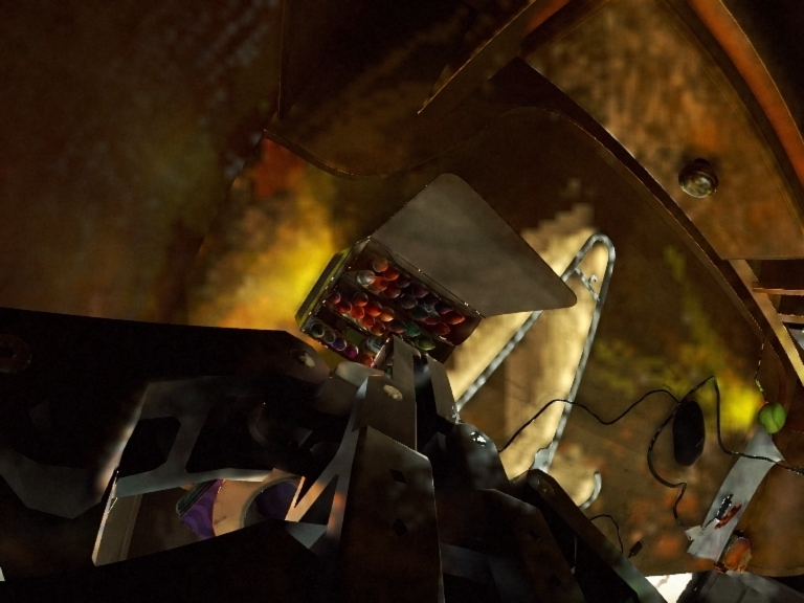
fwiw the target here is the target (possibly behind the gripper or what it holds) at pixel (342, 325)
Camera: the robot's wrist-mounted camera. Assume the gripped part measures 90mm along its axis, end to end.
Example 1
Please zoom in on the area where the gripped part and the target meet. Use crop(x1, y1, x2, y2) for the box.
crop(290, 270, 400, 380)
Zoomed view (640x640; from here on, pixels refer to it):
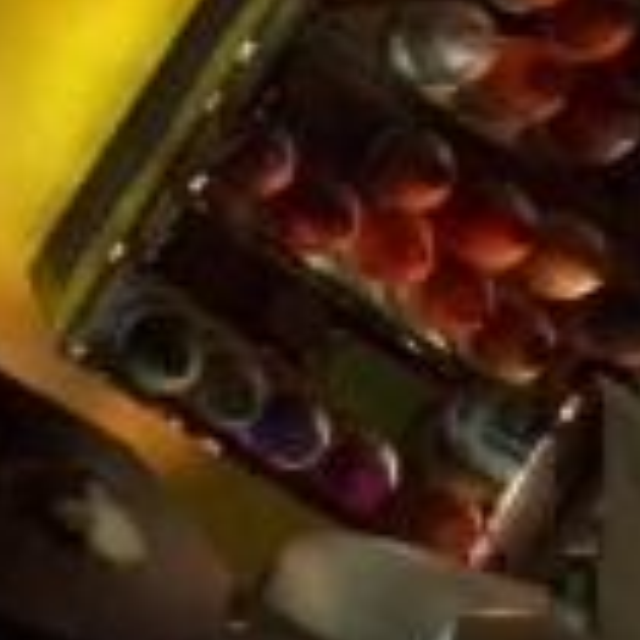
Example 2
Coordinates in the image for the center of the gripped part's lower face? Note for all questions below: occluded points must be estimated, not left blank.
[488, 421]
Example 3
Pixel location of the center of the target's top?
[305, 323]
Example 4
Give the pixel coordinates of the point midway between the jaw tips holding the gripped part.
[638, 612]
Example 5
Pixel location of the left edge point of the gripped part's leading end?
[445, 423]
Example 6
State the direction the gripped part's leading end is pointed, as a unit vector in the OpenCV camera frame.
[-0.20, 0.04, 0.98]
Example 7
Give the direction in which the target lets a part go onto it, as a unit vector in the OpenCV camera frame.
[-0.30, -0.05, 0.95]
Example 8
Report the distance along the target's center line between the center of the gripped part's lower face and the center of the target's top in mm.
Unclear when looking along the axis: about 89 to 120 mm. A look from the side would help.
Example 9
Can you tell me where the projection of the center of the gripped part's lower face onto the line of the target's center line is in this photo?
[477, 443]
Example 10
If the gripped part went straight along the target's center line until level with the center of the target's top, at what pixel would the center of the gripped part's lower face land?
[313, 308]
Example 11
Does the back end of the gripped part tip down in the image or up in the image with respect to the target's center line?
Up
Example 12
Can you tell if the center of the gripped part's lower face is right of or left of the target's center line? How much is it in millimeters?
1.1 mm right
